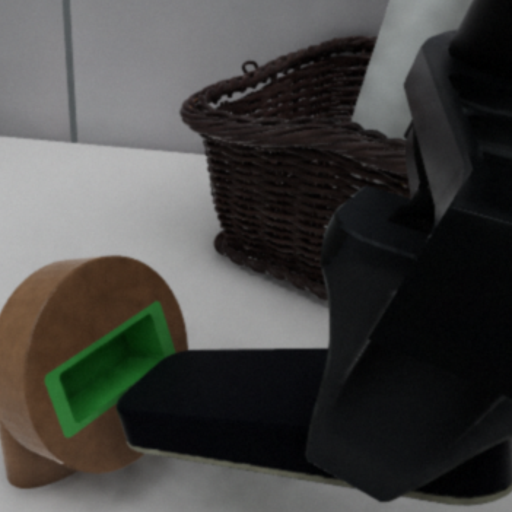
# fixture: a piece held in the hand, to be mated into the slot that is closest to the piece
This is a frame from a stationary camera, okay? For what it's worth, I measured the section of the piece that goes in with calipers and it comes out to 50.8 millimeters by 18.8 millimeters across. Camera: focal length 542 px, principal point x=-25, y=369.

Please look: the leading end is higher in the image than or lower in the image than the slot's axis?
Lower

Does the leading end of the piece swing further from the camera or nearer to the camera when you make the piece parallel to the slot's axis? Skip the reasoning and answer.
Further

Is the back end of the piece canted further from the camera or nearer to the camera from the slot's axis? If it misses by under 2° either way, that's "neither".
Further

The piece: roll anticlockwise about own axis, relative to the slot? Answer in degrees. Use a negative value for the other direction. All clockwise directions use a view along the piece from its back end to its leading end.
-0.9

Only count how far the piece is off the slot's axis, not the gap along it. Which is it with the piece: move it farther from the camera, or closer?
Move it closer to the camera, 9 mm.

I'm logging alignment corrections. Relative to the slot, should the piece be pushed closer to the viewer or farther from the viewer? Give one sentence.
It should be pushed closer to the viewer.

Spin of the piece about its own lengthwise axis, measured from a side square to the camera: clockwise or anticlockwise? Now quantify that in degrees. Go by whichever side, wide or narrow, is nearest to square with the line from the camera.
33.3° anticlockwise

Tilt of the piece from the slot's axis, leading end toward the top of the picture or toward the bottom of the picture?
Down
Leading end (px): x=145, y=396
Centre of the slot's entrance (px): x=114, y=366
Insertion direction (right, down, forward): [-0.49, -0.12, 0.86]
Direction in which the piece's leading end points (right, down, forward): [-0.60, -0.02, 0.80]
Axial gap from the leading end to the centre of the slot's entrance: 11 mm
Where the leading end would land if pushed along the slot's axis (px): x=125, y=392
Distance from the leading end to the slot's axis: 14 mm
